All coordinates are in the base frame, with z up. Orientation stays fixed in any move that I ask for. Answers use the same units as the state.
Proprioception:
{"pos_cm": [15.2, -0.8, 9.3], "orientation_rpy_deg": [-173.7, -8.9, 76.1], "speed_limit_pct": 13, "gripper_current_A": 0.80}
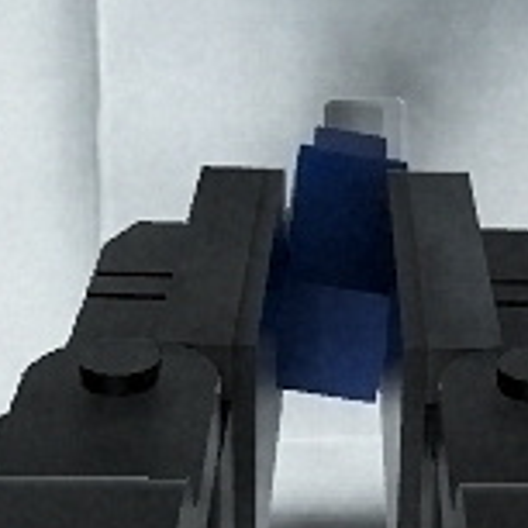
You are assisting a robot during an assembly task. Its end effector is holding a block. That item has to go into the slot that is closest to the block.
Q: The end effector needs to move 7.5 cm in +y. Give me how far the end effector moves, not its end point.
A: [0.0, 7.5, 0.0]
